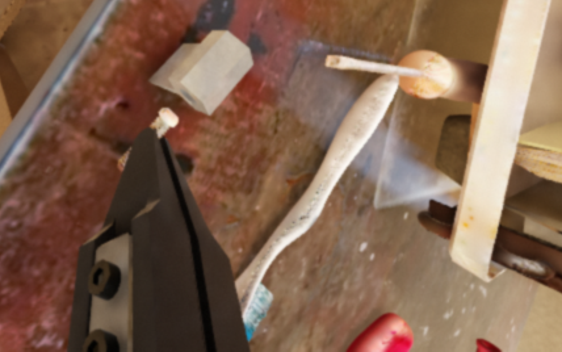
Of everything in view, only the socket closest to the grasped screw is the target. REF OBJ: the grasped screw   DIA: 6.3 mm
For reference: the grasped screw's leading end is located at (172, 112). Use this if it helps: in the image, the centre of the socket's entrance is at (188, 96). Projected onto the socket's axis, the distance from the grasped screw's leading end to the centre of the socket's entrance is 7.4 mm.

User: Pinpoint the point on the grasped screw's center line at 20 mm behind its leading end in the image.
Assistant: (129, 160)
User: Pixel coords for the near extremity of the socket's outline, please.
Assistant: (189, 94)
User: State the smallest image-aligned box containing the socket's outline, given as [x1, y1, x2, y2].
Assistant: [179, 88, 196, 104]
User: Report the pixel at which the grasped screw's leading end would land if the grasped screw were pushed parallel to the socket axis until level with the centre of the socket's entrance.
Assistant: (188, 94)
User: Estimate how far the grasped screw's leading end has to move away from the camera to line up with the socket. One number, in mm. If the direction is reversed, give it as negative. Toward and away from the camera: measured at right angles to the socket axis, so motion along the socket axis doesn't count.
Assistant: 2.5
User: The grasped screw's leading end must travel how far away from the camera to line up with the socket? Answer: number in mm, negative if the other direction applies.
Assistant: 2.5
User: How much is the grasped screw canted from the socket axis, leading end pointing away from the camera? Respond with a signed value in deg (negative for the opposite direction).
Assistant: -16.4
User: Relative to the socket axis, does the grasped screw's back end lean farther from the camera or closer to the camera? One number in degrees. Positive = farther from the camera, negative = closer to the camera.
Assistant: 16.4
